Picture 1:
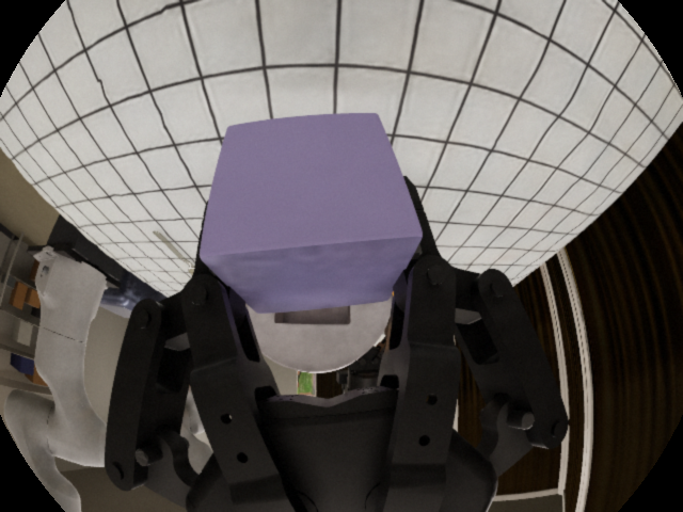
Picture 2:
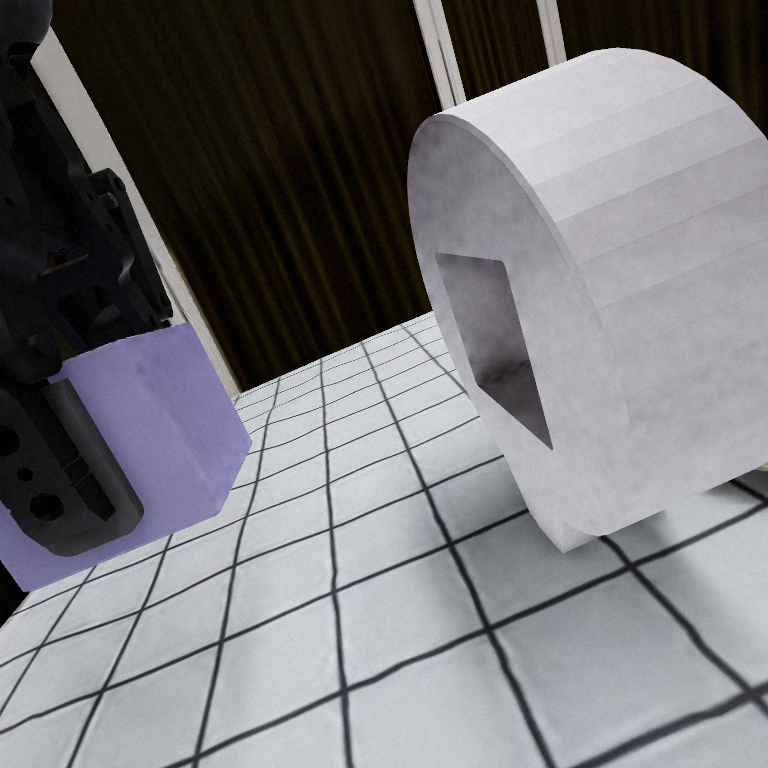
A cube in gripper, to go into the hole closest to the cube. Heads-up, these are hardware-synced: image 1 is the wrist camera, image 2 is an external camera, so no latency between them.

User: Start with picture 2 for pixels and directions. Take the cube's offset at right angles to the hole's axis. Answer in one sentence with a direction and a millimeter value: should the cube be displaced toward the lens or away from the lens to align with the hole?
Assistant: It should be displaced 4 mm toward the lens.
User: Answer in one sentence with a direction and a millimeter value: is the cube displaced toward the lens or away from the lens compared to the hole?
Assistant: It is displaced 4 mm away from the lens.
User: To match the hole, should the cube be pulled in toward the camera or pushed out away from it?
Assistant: Pulled in
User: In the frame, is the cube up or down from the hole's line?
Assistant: It's up from the line in the frame.
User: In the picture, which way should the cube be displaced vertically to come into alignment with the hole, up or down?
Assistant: Down
